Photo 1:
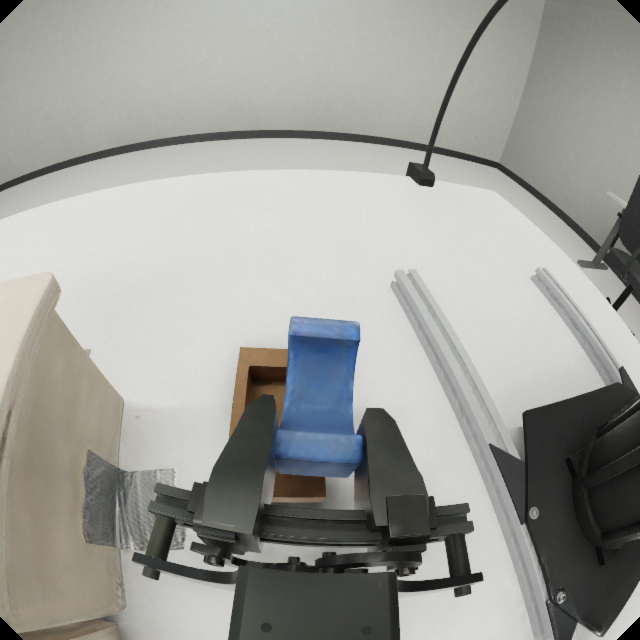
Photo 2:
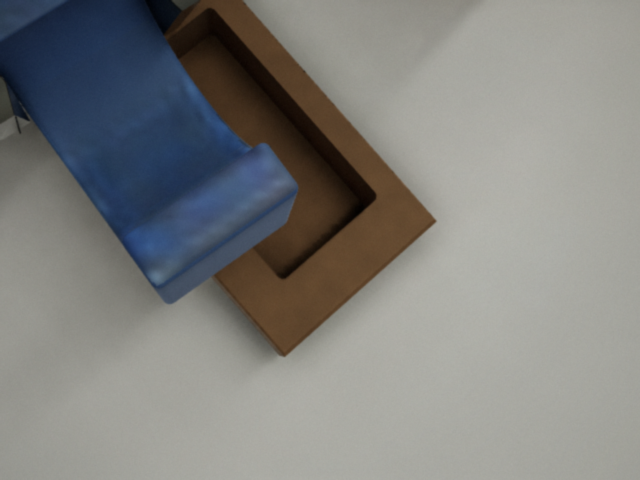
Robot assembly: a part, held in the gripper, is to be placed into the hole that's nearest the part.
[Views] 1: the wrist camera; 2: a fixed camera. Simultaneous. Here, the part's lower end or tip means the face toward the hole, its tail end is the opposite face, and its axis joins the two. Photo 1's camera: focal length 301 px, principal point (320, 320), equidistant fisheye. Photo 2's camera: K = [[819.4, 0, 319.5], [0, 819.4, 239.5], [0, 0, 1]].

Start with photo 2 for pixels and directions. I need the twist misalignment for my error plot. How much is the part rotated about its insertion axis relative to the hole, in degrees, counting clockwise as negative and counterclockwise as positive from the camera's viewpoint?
-5.0°

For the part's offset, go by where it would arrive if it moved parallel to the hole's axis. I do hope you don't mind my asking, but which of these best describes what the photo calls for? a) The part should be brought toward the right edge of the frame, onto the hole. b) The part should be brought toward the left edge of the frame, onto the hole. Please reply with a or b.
a

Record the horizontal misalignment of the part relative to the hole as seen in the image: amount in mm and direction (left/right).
21.2 mm left

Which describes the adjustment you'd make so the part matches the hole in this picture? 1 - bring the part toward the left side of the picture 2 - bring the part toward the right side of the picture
2

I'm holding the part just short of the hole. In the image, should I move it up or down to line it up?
up

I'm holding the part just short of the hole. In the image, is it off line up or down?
down

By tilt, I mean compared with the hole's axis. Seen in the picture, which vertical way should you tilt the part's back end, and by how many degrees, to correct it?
Down, 3.3°
